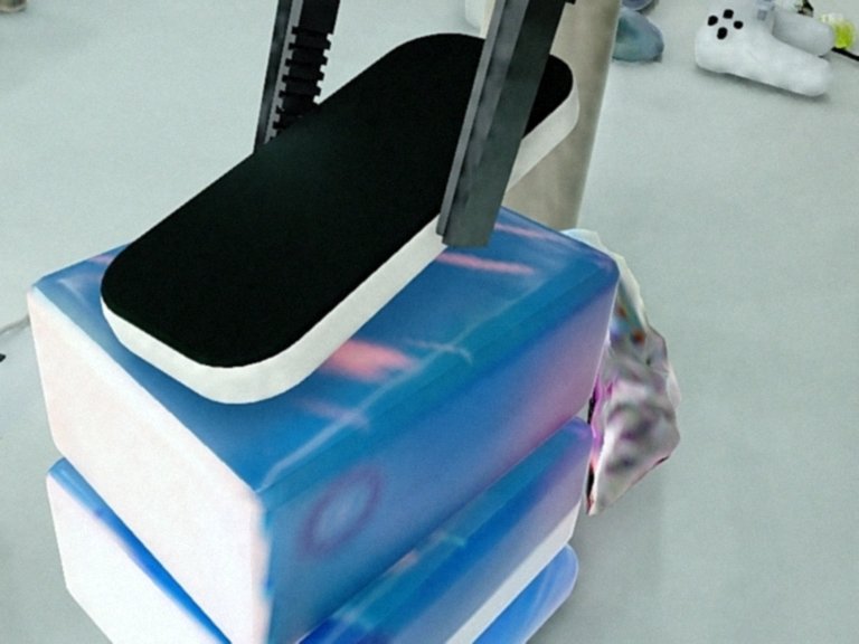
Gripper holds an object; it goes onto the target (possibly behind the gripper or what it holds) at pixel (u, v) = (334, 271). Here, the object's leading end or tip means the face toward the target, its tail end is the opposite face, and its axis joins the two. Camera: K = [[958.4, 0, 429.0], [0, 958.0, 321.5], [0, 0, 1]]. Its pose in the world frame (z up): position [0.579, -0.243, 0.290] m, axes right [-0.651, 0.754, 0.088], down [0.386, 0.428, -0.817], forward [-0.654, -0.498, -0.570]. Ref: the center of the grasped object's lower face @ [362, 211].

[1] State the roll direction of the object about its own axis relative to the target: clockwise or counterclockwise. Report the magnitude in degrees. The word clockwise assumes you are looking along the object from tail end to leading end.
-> 0°

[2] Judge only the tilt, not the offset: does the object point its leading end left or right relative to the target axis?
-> Right

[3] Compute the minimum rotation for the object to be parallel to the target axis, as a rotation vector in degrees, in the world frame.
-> [-6, -17, 0]

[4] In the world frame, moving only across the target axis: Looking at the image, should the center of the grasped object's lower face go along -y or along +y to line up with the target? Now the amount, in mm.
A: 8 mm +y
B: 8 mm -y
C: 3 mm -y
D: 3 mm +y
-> B

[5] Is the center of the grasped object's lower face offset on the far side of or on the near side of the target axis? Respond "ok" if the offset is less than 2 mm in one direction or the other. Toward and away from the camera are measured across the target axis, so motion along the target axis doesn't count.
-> Near side

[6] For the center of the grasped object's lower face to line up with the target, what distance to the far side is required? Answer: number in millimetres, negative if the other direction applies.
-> 4

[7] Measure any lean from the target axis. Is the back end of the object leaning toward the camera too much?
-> Yes

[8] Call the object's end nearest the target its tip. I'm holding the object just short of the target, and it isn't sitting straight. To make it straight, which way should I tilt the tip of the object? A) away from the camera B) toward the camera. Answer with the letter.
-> B

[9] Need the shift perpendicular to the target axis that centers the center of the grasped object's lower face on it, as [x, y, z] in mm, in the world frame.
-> [1.6, -7.5, 0.0]

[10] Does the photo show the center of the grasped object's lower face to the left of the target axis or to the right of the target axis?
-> Right

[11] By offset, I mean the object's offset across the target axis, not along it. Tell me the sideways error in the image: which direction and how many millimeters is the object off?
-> Right, 7 mm
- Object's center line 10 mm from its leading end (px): [353, 179]
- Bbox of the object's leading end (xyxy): [92, 63, 603, 432]
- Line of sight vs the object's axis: 54°
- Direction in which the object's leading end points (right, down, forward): [0.18, 0.71, 0.68]
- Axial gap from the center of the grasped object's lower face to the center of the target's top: 20 mm
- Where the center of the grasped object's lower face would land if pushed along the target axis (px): [358, 280]
